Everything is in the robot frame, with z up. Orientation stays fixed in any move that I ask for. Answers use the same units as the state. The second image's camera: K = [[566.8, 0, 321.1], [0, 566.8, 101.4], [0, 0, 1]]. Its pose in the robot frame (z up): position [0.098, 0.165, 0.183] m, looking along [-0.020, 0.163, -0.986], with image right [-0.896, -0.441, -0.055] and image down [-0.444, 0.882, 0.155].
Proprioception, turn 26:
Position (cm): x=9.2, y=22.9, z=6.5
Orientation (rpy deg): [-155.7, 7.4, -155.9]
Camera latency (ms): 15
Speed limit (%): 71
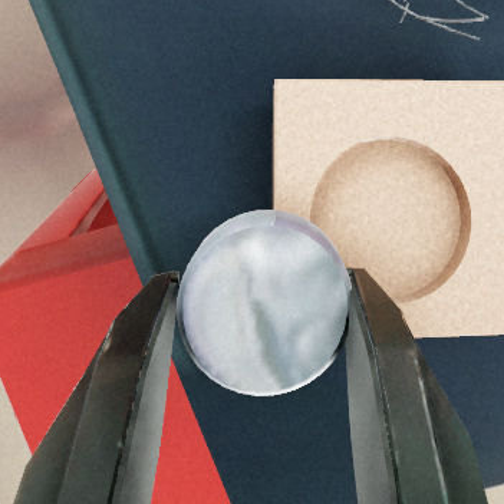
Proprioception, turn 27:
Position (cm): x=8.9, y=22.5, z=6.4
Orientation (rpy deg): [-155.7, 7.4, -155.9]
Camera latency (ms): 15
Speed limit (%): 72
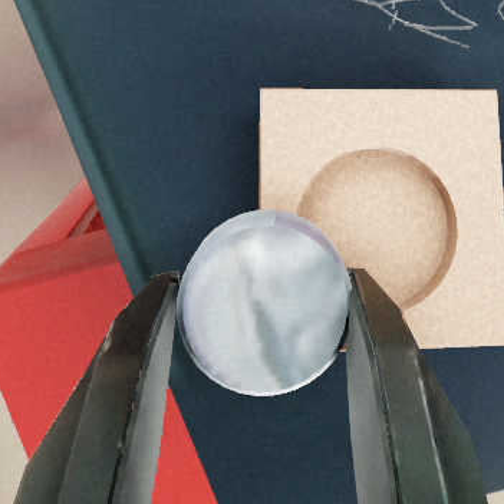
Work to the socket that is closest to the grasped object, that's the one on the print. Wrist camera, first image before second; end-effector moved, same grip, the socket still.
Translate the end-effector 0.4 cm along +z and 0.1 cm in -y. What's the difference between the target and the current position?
x=0.0, y=-0.1, z=0.4
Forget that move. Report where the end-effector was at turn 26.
x=9.2, y=22.9, z=6.5
